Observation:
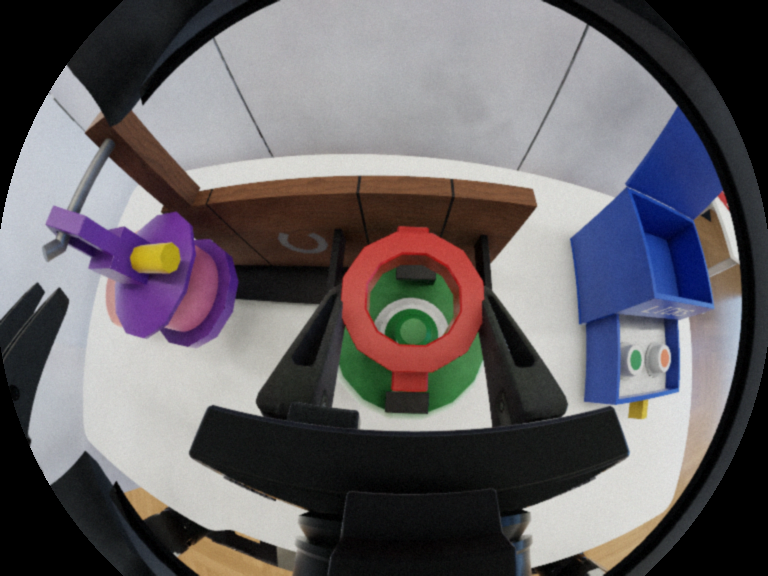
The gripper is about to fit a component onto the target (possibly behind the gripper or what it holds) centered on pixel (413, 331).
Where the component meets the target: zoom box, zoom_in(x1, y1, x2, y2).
zoom_in(300, 170, 530, 400)
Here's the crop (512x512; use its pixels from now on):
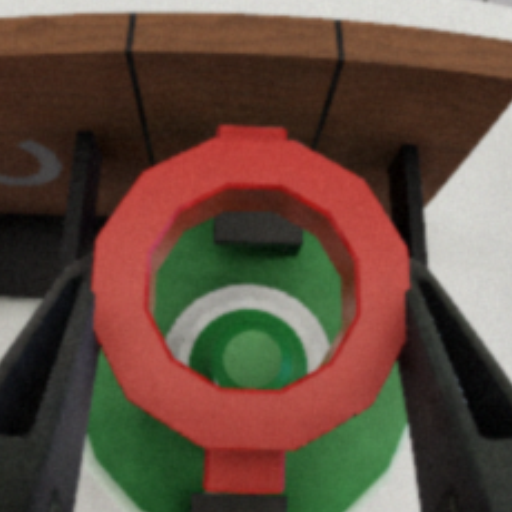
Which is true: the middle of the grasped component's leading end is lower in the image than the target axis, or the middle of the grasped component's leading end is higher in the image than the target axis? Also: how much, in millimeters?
10.1 mm higher
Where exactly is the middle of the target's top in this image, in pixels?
[253, 358]
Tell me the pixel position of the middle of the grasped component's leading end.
[249, 300]
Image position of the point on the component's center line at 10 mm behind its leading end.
[252, 288]
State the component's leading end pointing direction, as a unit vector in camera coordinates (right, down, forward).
[0.03, 0.28, 0.96]
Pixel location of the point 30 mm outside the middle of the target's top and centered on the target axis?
[263, 338]
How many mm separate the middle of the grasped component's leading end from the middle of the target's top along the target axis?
Unclear from nearly end-on: about 16 to 31 mm. A look from the side would help.
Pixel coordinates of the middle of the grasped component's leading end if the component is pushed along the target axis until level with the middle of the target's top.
[244, 317]
